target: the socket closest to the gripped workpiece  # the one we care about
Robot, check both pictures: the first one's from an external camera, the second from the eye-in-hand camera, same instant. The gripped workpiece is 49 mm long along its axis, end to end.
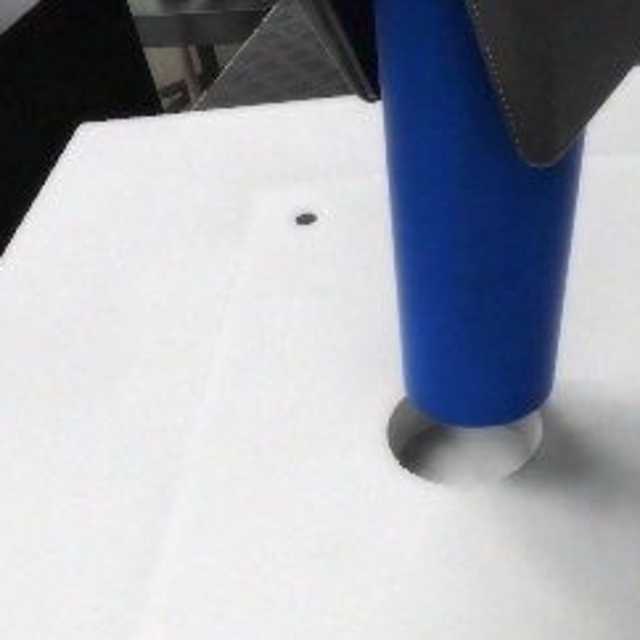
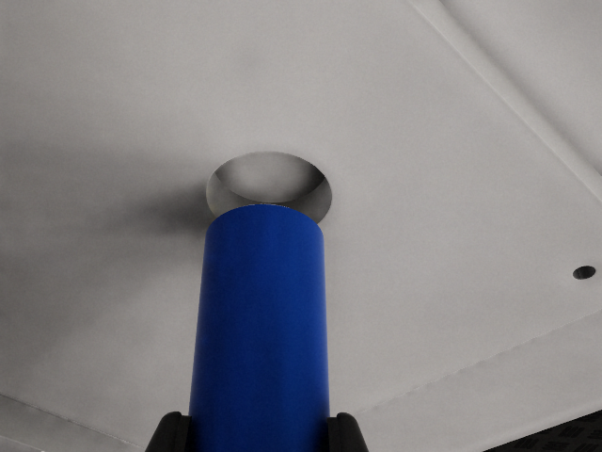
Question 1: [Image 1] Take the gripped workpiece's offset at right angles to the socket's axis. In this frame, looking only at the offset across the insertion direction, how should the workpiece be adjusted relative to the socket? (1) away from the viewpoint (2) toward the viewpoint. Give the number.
2
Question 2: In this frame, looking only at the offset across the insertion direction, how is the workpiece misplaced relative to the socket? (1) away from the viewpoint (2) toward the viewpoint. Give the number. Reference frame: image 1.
1
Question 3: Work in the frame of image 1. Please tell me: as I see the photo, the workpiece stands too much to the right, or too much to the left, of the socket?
Too much to the right
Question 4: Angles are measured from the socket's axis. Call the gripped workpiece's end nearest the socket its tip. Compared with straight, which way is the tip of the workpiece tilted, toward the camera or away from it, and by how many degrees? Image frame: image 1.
Toward the camera, 3°
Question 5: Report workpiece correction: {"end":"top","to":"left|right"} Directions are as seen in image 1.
{"end":"top","to":"left"}
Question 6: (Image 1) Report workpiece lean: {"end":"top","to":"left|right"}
{"end":"top","to":"right"}
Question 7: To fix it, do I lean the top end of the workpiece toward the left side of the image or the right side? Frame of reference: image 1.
Left side
